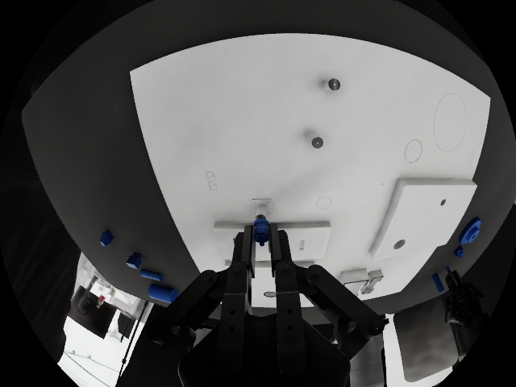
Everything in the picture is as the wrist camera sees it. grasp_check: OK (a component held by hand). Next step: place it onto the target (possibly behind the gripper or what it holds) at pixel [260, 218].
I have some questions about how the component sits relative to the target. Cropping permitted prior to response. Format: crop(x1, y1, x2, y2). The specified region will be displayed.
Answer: crop(210, 170, 310, 270)
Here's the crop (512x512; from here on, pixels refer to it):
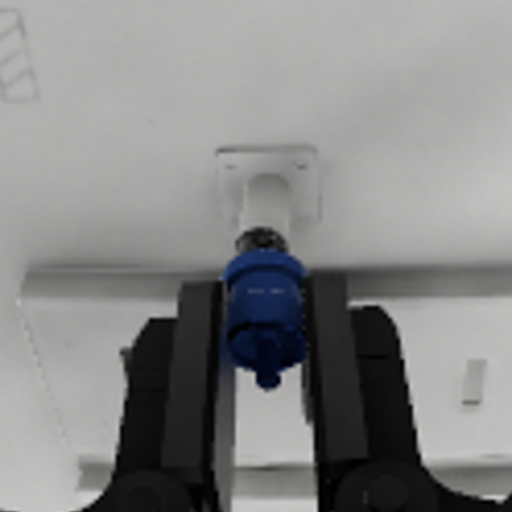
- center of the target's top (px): [261, 249]
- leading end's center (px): [264, 278]
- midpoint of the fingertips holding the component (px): [267, 350]
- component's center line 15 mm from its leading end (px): [265, 347]
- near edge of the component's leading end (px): [268, 246]
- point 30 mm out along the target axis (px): [245, 389]
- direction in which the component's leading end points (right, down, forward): [0.00, -0.59, 0.81]
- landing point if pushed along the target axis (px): [265, 271]
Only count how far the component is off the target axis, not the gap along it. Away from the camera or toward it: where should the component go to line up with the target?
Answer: Toward it
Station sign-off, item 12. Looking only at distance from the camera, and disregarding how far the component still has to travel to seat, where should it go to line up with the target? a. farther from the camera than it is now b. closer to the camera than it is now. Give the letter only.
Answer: b
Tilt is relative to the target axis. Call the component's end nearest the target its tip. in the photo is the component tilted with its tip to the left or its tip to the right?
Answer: left
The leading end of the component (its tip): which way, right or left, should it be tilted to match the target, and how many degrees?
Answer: Right, 5°
